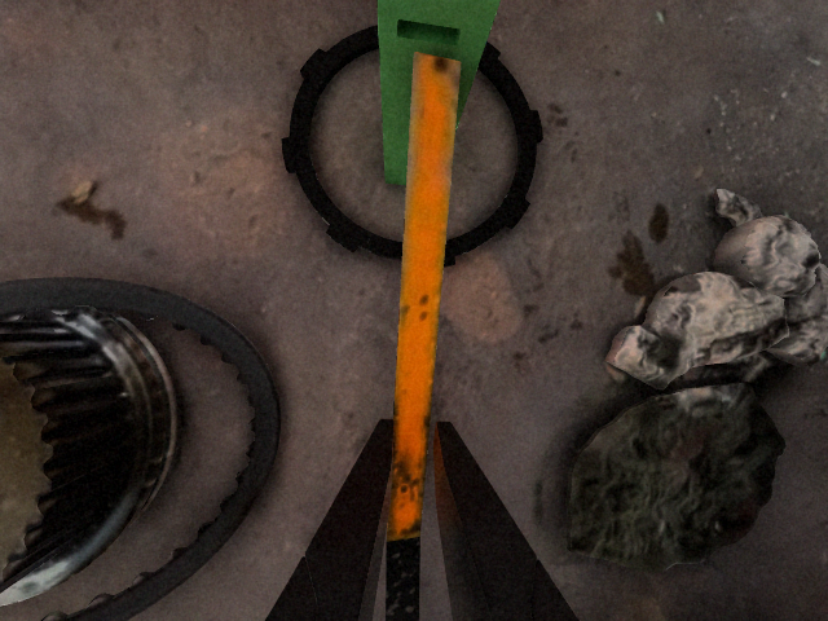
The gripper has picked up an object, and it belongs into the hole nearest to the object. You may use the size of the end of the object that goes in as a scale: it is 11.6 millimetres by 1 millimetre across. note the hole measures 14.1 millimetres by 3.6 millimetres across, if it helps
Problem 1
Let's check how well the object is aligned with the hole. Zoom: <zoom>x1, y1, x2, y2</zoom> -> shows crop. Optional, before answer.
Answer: <zoom>300, 0, 540, 240</zoom>
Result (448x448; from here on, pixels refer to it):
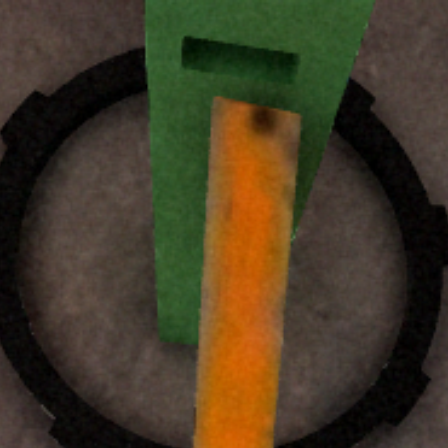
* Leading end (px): [257, 106]
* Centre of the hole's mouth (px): [240, 61]
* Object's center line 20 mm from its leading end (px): [246, 279]
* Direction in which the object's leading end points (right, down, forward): [0.06, -0.98, -0.18]
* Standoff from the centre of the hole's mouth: 3 mm
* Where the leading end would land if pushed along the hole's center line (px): [259, 84]
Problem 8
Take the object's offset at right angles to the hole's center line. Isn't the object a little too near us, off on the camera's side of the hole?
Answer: No
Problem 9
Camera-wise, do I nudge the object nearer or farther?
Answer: nearer
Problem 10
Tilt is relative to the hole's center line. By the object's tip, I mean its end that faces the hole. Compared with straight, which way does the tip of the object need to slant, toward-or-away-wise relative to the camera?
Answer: Away from the camera
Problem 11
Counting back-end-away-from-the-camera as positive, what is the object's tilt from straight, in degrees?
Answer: 13 degrees
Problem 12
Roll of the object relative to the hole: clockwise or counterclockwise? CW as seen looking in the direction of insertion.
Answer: Clockwise
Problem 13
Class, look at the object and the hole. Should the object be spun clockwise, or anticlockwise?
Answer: anticlockwise
